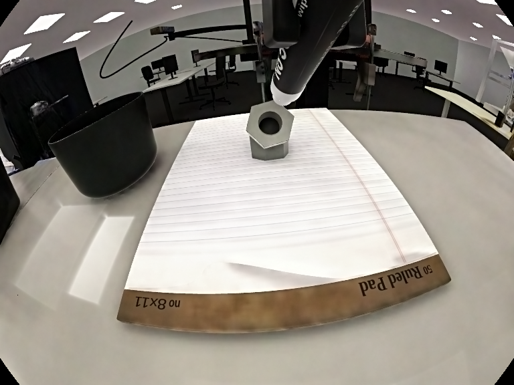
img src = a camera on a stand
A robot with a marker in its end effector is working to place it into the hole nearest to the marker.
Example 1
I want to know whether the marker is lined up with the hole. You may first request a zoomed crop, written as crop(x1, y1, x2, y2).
crop(220, 40, 340, 160)
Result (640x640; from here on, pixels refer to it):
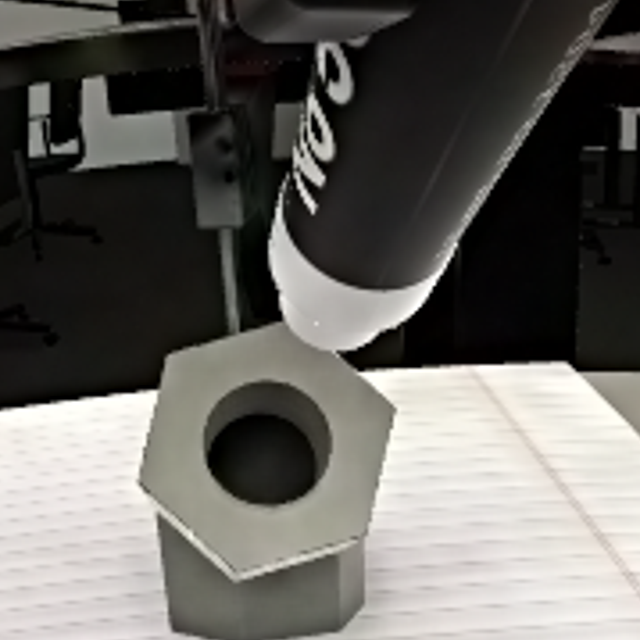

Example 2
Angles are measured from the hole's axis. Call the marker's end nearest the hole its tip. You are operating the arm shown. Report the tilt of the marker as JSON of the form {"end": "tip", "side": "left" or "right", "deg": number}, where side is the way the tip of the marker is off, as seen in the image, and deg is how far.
{"end": "tip", "side": "left", "deg": 3.4}

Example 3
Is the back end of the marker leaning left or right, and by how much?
Right, 3.4°

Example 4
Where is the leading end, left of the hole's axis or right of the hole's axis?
Right

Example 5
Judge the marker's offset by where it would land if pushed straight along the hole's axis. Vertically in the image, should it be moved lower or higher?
Lower

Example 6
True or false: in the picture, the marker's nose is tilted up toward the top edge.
False

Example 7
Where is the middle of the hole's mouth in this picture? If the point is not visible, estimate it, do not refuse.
[267, 442]

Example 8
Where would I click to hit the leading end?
[333, 302]

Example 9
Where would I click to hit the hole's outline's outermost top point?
[267, 380]

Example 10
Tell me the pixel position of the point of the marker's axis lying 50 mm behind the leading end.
[435, 59]

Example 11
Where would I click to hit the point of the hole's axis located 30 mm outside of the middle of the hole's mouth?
[276, 404]

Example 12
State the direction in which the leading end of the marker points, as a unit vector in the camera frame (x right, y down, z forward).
[-0.03, -0.07, 1.00]

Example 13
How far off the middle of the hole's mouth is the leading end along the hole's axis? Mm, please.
Hard to tell from nearly end-on: probably 31 to 48 mm. A look from the side would help.

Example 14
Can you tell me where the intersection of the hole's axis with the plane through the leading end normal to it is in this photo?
[278, 397]

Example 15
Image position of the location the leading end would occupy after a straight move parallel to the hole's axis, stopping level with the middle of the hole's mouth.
[311, 366]
